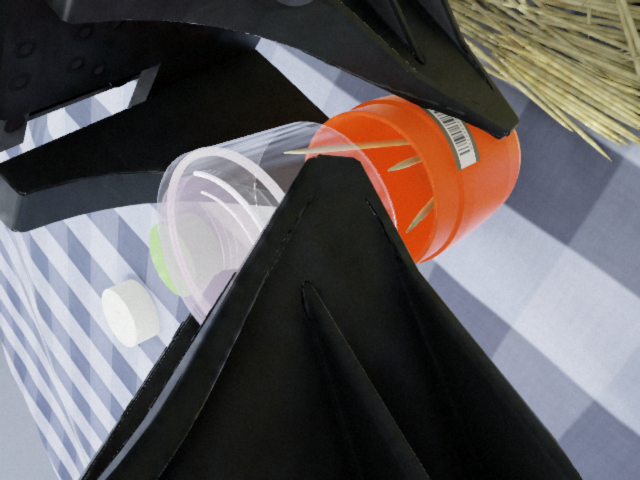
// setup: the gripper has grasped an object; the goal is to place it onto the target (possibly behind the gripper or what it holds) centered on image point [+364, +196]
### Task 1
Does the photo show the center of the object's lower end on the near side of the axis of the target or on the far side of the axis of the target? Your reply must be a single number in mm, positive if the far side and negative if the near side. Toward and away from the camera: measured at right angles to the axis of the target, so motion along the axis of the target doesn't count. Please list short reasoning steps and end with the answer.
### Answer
Leading end at x=319, y=217, target at x=364, y=196
Gap along the axis ≈ 14.7 mm
Pushed straight on, it lands at x=356, y=200
Its miss has a component of 8.6 px to the far side
Scale that way ≈ 2.77 px/mm
Offset = 8.6 / 2.77 = 3.1 mm
So: 3.1
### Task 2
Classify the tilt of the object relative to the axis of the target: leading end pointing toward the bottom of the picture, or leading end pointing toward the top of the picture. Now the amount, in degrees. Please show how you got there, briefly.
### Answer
Leading end at x=319, y=217
30 mm back along its center line: x=226, y=261
If it were straight, that would be at x=225, y=259
The difference has a component of 2.8 px toward the bottom of the picture
At about 4.65 px/mm, that's 2.8 / 4.65 = 0.6 mm
Its rear end leans asin(0.6 / 30) = 1° that way, so its leading end points toward the top of the picture
So: Up, 1°
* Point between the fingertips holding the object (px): x=248, y=224
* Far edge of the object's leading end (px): x=266, y=240
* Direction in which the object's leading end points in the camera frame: [0.67, -0.35, 0.66]
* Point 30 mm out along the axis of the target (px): x=282, y=232
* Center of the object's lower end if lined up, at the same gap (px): x=326, y=212
